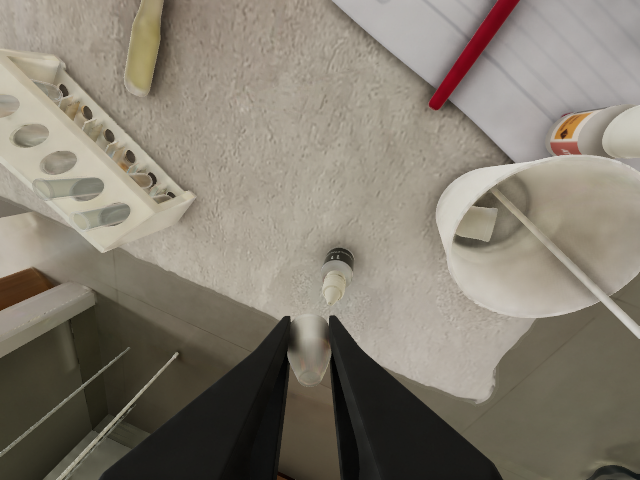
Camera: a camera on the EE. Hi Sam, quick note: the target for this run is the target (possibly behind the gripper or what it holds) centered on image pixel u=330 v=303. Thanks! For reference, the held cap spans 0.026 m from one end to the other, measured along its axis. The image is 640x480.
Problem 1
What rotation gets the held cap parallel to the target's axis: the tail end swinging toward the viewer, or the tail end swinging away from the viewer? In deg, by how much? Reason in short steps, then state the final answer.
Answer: Leading end at (308, 329)
20 mm back along its center line: (309, 366)
If it were straight, that would be at (296, 365)
The difference has a component of 2.5 px toward the viewer
At about 1.73 px/mm, that's 2.5 / 1.73 = 1.4 mm
Its tail end leans asin(1.4 / 20) = 4° that way, so its leading end points away from the viewer
=> 4° away

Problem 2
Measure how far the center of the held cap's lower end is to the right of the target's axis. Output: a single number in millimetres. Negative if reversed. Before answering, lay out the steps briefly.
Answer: Leading end at (308, 329), target at (330, 303)
Gap along the axis ≈ 20.6 mm
Pushed straight on, it lands at (318, 302)
Its miss has a component of 11.8 px to the left
Scale that way ≈ 1.81 px/mm
Offset = 11.8 / 1.81 = 6.5 mm
=> -6.5

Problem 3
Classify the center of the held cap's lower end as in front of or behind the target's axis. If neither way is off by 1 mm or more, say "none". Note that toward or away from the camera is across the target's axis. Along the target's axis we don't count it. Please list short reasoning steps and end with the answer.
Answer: Leading end at (308, 329), target at (330, 303)
Gap along the axis ≈ 20.6 mm
Pushed straight on, it lands at (318, 302)
Its miss has a component of 3.2 px away from the viewer
Scale that way ≈ 1.45 px/mm
Offset = 3.2 / 1.45 = 2.2 mm
=> Behind
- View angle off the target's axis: 38°
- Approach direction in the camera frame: [0.21, -0.37, 0.91]
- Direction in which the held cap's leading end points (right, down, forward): [-0.06, -0.37, 0.93]
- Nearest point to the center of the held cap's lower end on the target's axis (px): (323, 330)
